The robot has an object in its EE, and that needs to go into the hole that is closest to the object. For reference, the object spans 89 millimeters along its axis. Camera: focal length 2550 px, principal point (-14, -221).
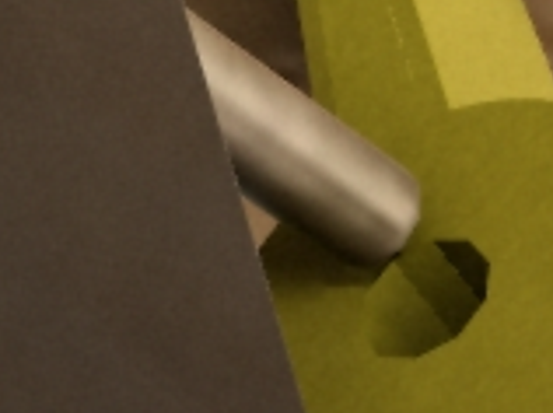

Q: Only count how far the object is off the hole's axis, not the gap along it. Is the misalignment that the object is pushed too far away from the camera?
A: Yes
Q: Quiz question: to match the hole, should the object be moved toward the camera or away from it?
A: Toward it
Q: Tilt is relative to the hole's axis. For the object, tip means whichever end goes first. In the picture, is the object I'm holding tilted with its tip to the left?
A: No
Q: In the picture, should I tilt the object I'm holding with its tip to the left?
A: Yes
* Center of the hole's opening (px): (423, 297)
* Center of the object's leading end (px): (381, 221)
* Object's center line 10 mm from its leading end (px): (244, 124)
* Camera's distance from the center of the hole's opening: 12.8 cm
